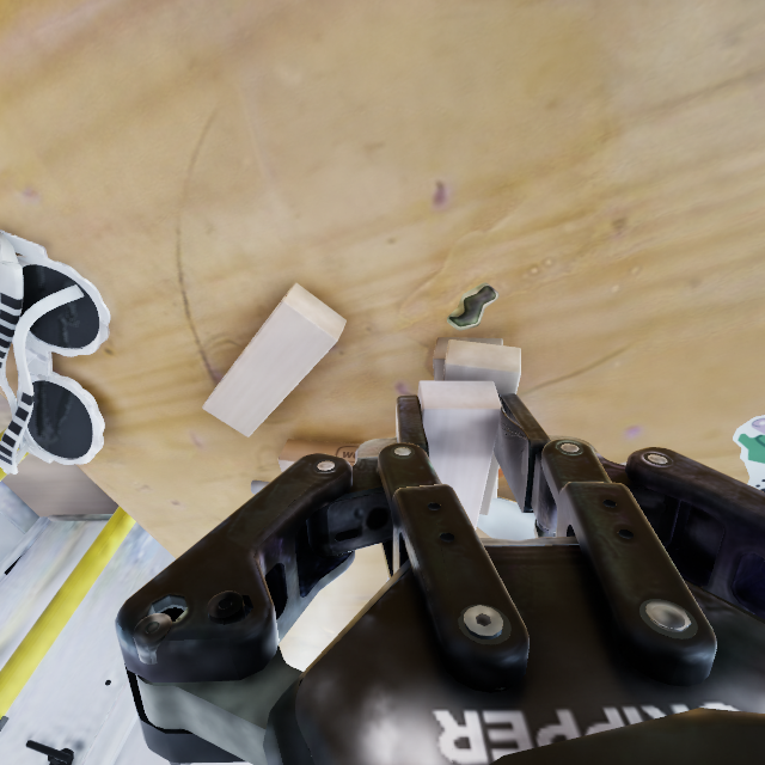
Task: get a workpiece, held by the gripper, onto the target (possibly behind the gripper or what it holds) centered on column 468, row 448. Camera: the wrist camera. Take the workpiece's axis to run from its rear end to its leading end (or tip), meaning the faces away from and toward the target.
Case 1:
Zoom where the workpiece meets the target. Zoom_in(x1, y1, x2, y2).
zoom_in(310, 310, 580, 580)
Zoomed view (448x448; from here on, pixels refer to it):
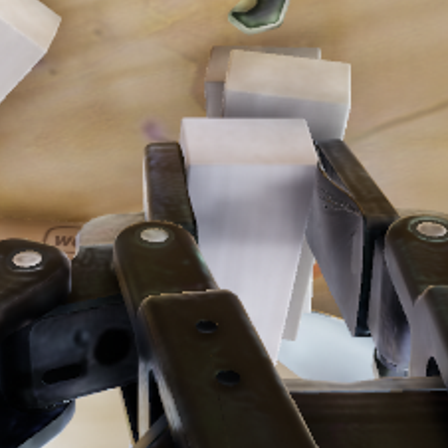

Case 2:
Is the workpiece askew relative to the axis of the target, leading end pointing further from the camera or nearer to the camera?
further

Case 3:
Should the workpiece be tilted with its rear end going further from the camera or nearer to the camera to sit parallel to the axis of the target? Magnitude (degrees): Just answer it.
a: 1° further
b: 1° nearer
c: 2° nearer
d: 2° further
d

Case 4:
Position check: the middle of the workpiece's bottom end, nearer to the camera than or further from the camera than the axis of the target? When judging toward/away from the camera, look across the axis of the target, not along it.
further

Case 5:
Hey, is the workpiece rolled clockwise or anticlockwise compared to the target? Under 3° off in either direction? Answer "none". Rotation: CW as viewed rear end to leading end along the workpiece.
none

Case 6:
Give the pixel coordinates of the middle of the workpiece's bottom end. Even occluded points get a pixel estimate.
(224, 251)

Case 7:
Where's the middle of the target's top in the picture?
(264, 231)

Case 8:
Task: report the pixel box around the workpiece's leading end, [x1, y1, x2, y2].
[159, 116, 305, 357]

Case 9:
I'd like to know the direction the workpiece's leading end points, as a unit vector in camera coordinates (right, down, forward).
[-0.03, -0.61, 0.79]

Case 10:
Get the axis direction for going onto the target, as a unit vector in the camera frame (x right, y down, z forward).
[0.20, -0.62, 0.76]

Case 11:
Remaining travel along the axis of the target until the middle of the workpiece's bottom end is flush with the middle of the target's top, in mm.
4 mm

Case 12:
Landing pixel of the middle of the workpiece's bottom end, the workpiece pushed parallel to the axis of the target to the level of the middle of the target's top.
(226, 237)
